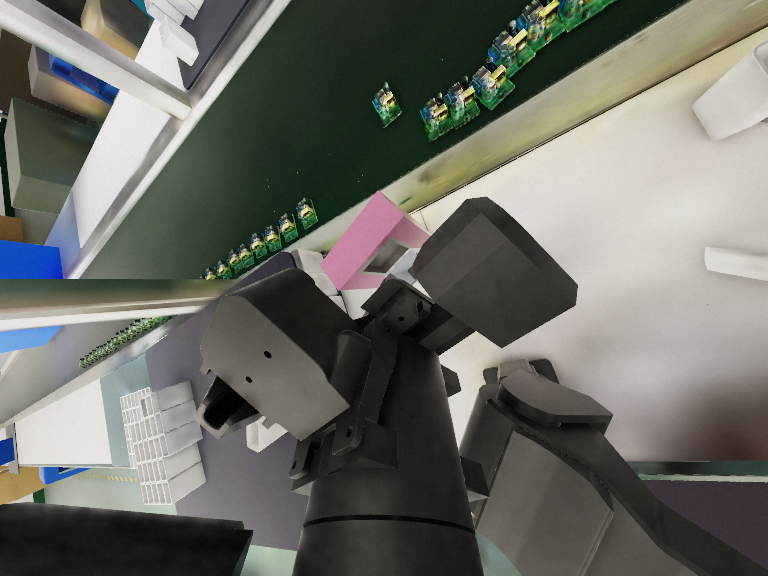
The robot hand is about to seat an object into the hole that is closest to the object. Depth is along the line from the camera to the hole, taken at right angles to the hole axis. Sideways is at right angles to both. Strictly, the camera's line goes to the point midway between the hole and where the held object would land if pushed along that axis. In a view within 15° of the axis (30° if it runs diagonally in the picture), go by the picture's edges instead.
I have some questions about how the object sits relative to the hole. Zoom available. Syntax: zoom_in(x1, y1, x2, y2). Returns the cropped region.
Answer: zoom_in(300, 150, 430, 280)
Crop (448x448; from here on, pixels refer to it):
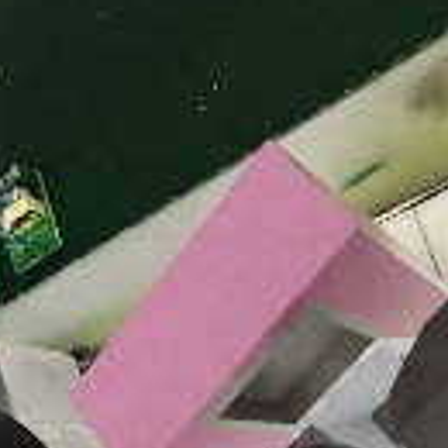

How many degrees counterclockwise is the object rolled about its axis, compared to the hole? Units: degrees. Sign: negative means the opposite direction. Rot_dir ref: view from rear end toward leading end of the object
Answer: +7

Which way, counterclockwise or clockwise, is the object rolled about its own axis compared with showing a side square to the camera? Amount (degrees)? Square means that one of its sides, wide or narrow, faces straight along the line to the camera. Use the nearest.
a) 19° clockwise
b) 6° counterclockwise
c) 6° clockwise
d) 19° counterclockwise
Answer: d

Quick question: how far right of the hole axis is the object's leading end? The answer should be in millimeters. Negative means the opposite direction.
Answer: +14.1

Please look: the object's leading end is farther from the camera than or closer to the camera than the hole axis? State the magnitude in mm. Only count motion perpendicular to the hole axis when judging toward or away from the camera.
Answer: Unclear from this view: somewhere between 4.0 mm closer and 7.0 mm farther. I'd look again from closer, or from another side.

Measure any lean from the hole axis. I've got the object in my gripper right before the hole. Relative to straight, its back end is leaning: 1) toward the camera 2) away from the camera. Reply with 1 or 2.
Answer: 2

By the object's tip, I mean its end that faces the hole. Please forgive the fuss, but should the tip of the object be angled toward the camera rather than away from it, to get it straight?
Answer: No

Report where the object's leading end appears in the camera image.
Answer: (372, 378)

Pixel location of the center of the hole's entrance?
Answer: (302, 376)

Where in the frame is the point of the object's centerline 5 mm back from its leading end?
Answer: (384, 391)

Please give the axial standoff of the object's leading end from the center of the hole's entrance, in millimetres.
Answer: 14.8

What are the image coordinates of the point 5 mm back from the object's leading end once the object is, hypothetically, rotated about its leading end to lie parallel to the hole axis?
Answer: (384, 391)

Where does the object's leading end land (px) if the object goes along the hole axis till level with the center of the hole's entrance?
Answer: (338, 341)
